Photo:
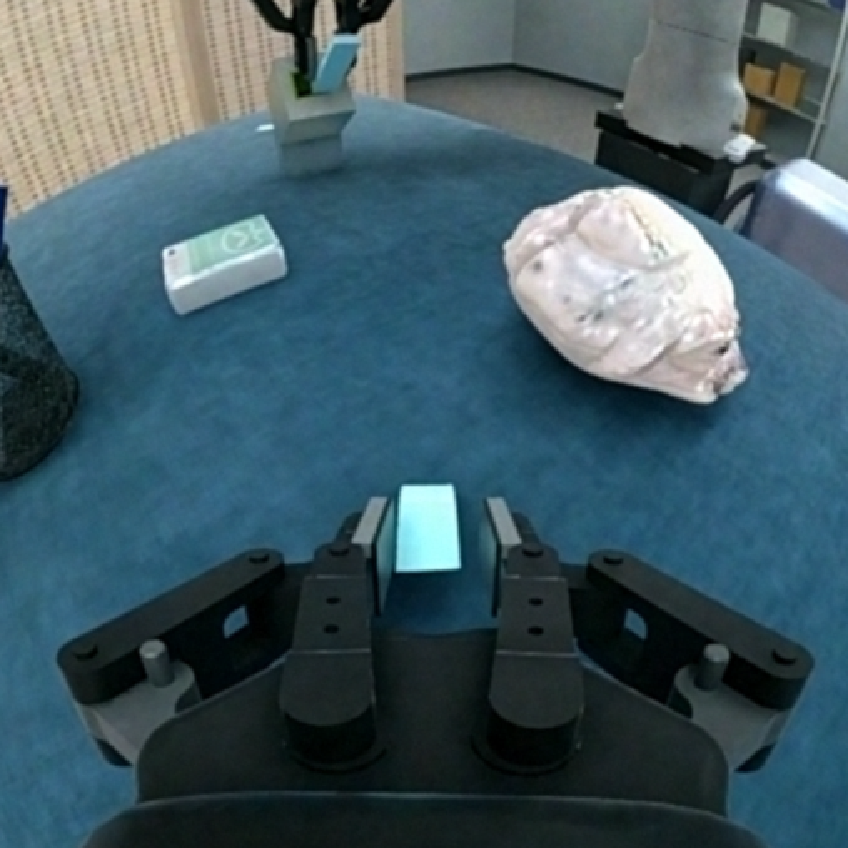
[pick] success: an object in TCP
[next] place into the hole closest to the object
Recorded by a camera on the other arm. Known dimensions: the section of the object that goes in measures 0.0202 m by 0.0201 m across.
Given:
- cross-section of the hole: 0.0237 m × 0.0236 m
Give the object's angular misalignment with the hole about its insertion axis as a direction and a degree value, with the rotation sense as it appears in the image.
clockwise 9 deg
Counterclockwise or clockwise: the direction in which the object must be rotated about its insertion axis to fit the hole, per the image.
counterclockwise
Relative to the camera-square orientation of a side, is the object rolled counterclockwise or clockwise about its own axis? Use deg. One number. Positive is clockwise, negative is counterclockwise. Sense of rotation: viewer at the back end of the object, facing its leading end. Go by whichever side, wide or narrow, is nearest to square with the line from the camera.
-26
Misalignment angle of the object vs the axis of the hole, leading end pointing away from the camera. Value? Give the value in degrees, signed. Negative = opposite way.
-1
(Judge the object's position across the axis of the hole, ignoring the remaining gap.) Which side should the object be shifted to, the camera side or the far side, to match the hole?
The camera side, 4.7 mm.
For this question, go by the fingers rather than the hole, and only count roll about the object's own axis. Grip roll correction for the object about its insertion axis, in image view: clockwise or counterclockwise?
counterclockwise
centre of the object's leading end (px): (323, 82)
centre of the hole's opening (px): (309, 83)
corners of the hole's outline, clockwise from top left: (291, 73), (320, 69), (326, 92), (298, 97)
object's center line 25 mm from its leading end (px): (330, 68)
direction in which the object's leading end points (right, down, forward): [-0.41, -0.17, 0.90]
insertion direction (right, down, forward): [-0.41, -0.18, 0.89]
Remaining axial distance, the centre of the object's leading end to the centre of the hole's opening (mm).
Unclear from this far: probably 0 to 38 mm. A closer look would settle it.
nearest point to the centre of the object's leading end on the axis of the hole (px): (309, 82)
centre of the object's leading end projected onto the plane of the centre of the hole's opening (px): (323, 83)
